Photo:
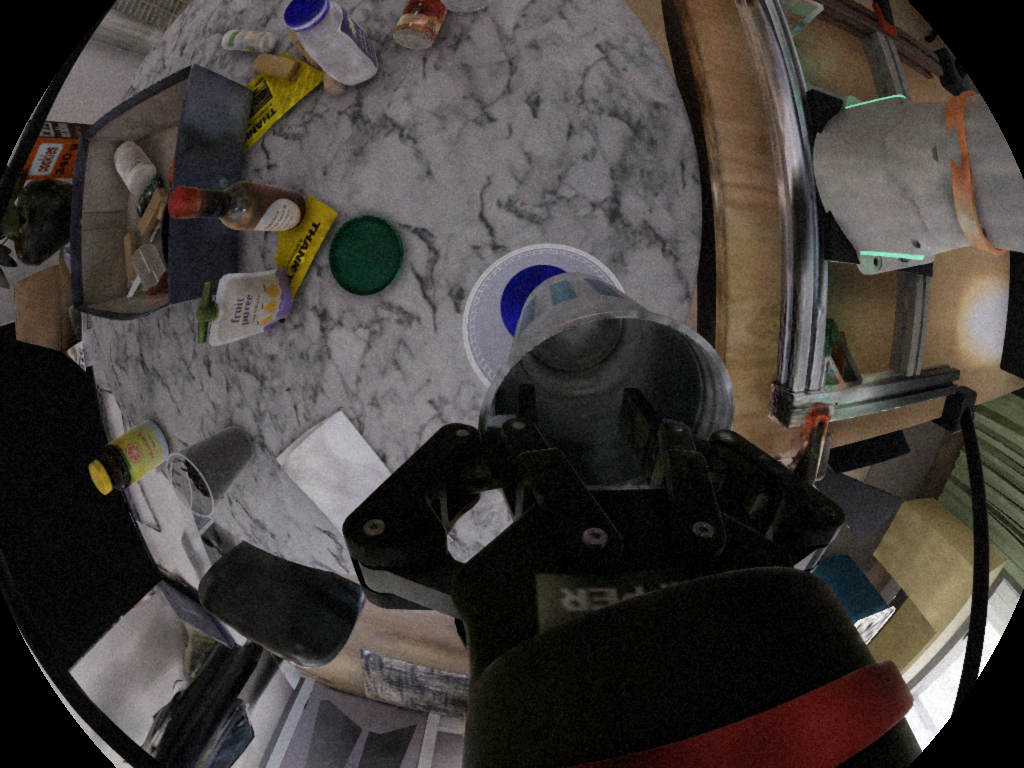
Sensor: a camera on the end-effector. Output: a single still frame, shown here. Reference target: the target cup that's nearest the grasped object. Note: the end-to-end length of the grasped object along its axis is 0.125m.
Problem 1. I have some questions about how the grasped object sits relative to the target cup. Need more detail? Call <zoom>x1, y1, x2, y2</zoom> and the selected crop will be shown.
<zoom>460, 160, 790, 490</zoom>
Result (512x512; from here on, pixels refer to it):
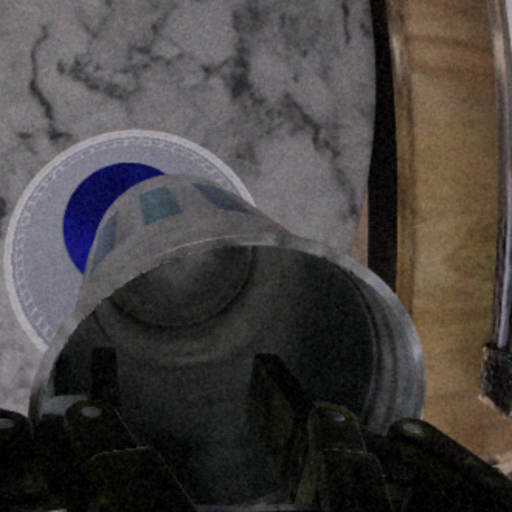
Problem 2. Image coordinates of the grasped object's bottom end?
(175, 251)
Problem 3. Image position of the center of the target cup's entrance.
(137, 265)
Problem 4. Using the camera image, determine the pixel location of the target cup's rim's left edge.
(8, 264)
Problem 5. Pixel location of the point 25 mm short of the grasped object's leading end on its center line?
(183, 275)
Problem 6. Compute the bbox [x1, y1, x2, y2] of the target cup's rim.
[10, 136, 262, 384]
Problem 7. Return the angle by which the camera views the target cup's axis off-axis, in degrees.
11
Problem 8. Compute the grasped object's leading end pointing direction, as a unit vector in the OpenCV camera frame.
[0.02, -0.49, 0.87]
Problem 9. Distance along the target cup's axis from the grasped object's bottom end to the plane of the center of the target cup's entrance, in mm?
Unclear from nearly end-on: about 3 to 30 mm. A look from the side would help.
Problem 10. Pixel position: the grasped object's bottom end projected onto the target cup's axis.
(138, 269)
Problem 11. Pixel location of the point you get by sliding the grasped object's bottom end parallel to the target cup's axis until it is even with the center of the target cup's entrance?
(173, 248)
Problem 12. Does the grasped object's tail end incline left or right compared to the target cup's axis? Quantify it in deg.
2° right
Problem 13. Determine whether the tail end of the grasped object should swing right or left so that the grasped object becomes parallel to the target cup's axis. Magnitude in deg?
2° left
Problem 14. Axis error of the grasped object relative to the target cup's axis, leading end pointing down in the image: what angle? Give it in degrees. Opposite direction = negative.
-11
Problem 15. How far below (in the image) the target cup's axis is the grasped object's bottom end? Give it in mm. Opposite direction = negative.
-7.5
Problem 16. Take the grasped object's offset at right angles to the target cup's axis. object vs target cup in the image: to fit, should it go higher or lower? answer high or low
low
